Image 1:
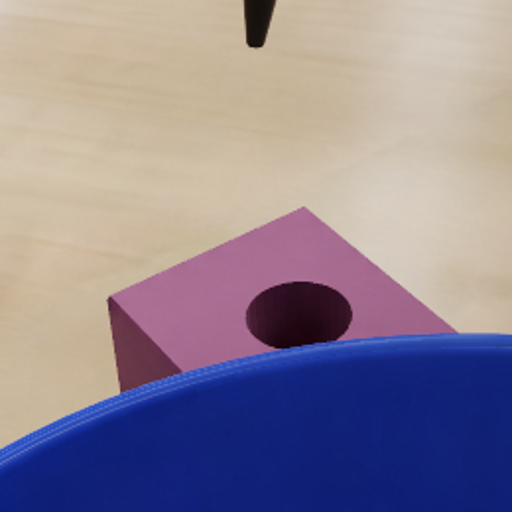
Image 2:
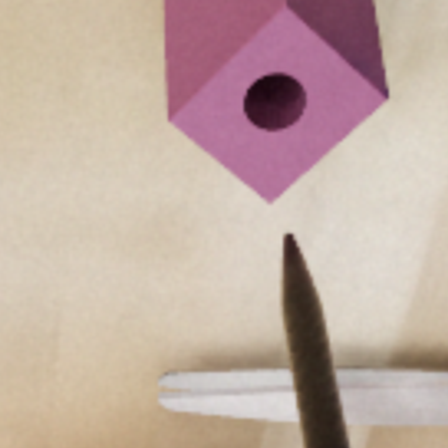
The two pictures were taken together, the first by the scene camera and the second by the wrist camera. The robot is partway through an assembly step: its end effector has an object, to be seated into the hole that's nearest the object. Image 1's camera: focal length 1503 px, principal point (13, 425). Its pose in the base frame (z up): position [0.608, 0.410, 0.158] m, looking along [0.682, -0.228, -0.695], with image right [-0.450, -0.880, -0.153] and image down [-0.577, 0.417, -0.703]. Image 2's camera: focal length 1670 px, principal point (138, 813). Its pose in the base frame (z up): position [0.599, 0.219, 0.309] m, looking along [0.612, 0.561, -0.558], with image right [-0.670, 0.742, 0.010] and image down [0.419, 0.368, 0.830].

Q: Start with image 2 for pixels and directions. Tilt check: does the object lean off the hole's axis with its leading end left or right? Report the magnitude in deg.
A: 2 deg left
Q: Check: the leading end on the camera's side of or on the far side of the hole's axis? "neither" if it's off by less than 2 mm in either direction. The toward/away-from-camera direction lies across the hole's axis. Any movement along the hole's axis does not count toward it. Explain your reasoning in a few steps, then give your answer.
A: Image 2: leading end at (288, 236), hole at (275, 102)
Image 1: leading end at (255, 42), hole at (298, 315)
Let g be the gap along the axis, d the offset away from image 2's camera, and s the offset to the right in image 2
s ≈ 0.2 mm
In image 2 it looks 19.5 mm out along the axis: 0.55 g + 0.84 d = 19.5
In image 1 it looks 23.4 mm out along the axis: 0.75 g + 0.06 d - 0.66 s = 23.4
Solving: g = 31.2 mm, d = 2.8 mm
Answer: Far side
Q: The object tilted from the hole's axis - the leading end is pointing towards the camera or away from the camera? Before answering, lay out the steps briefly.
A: If it were straight, the object would be seen about 37° from end-on
It's seen about 30° from end-on
Its back end leans 37 - 30 = 7° towards the camera, so its leading end points away from the camera
Answer: Away
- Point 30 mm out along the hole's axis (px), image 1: (291, 50)
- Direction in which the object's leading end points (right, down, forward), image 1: [0.04, 0.66, 0.75]
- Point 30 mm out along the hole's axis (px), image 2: (285, 217)
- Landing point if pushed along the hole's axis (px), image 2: (277, 118)
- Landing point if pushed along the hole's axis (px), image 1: (268, 315)
